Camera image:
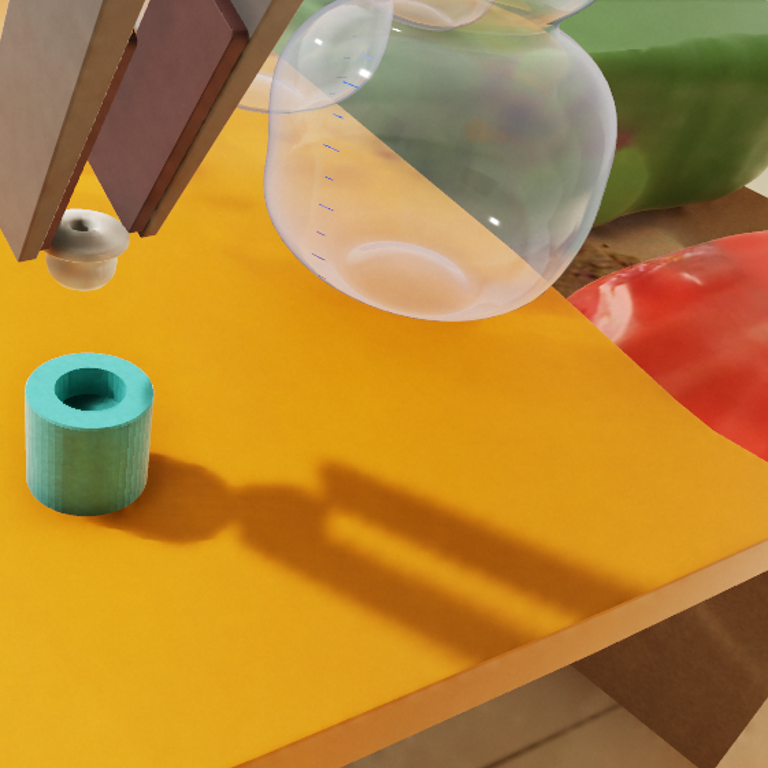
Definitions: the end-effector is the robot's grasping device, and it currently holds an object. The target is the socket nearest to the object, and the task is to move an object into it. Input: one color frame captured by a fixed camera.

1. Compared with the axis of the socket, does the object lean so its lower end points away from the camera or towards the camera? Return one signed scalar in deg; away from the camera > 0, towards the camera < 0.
-1
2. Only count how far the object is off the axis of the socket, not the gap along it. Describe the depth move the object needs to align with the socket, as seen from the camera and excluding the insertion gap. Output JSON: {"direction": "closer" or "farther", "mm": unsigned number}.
{"direction": "closer", "mm": 8}
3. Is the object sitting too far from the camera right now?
Yes
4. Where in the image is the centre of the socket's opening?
[90, 388]
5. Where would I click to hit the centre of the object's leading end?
[81, 277]
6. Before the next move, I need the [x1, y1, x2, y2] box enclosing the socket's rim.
[54, 367, 126, 410]
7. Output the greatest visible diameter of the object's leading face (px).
65 px
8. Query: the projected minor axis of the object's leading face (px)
32 px
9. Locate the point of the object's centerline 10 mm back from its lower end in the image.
[82, 231]
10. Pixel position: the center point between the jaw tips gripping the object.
[68, 200]
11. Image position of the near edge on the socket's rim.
[90, 410]
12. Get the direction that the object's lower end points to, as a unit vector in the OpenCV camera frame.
[-0.21, 0.79, 0.58]
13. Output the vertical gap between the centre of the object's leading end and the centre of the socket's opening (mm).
22 mm
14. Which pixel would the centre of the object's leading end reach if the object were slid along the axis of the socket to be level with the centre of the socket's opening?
[79, 365]
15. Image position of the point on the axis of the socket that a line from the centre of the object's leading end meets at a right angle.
[93, 299]
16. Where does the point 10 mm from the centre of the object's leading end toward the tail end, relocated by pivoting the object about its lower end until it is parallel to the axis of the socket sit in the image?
[82, 232]
